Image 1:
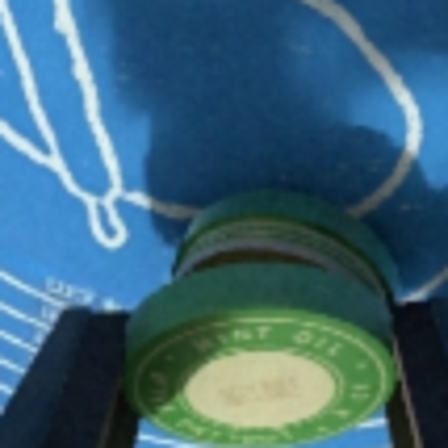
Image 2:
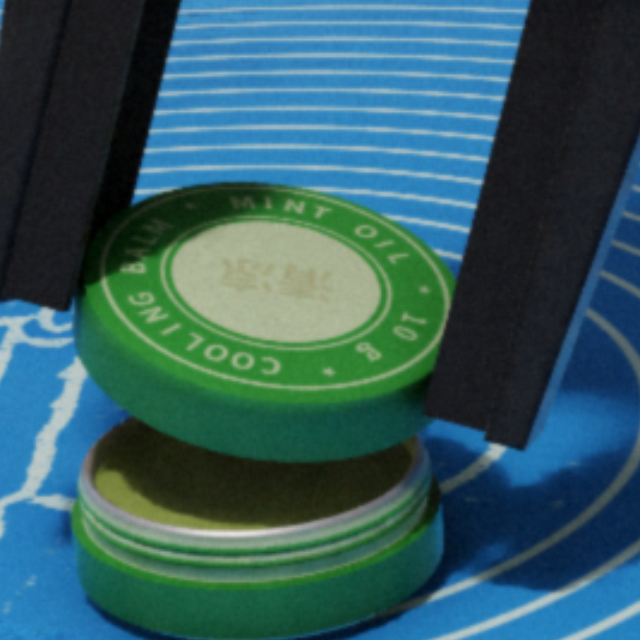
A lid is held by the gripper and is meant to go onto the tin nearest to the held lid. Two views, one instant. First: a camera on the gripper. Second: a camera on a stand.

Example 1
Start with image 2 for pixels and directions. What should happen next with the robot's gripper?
Swing the lid's rear end 10.4 deg to the left and 12.8 deg away from the viewer, pivoting on its leading end. Move the lid 2.6 mm to the left and 7.9 mm toward the viewer. Then guide it straight on.
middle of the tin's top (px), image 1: (274, 326)
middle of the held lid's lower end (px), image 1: (260, 342)
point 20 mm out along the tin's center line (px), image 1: (247, 417)
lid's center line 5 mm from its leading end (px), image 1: (260, 369)
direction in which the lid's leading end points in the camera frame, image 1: [-0.04, -0.66, 0.75]
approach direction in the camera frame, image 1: [0.19, -0.52, 0.83]
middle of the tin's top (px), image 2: (252, 455)
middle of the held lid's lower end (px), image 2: (266, 342)
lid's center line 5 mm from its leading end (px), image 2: (272, 308)
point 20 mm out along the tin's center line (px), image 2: (241, 298)
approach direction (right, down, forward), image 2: [0.05, 0.90, 0.43]
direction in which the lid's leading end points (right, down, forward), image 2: [-0.15, 0.78, 0.60]
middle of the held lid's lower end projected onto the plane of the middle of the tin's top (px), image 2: (272, 426)
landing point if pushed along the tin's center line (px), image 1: (275, 294)
